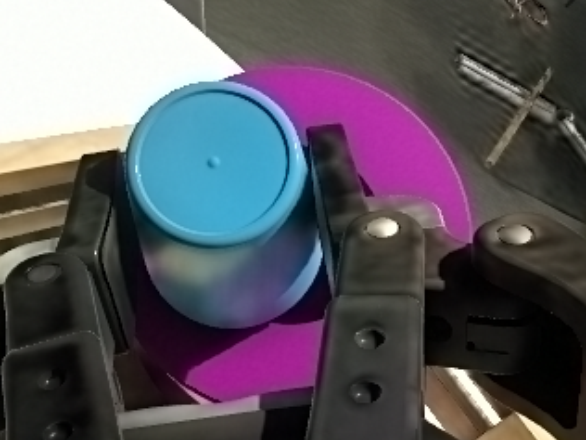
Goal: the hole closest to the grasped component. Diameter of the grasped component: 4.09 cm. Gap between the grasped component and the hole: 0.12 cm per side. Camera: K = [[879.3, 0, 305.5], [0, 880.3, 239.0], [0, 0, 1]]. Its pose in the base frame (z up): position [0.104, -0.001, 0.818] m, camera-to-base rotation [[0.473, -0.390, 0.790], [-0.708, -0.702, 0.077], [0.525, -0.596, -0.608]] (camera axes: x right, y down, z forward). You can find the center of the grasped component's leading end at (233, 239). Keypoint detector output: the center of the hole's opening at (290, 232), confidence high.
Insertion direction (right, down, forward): [-0.02, 0.27, 0.96]
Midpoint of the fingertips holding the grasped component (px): (220, 177)
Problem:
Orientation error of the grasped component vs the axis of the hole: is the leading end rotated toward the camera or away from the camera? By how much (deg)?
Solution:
Away, 1°
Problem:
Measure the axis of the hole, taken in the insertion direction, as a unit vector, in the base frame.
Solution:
[0.65, -0.10, -0.76]
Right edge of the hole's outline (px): (382, 222)
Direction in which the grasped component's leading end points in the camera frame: [-0.01, 0.25, 0.97]
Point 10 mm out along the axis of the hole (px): (290, 219)
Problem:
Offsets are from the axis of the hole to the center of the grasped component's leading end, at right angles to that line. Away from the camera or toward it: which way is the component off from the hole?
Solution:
toward
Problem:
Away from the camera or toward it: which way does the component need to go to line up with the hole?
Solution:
away
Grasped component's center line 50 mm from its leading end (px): (214, 167)
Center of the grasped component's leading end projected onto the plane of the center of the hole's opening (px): (234, 243)
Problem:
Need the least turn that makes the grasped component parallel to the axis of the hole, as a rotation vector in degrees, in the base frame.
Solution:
[0, 1, 0]
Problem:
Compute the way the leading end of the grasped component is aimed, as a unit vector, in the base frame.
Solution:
[0.66, -0.09, -0.74]
